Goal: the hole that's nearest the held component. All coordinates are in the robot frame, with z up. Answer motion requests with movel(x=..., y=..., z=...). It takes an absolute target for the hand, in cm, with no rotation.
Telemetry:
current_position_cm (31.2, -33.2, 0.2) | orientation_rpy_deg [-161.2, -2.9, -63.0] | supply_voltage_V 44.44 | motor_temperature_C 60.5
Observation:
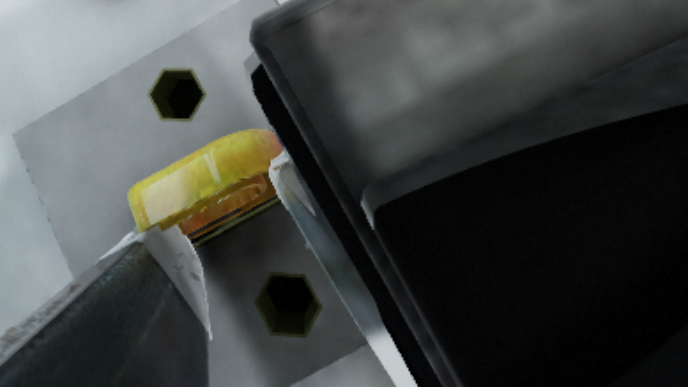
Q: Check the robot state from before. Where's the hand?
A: (31.2, -33.2, 0.2)
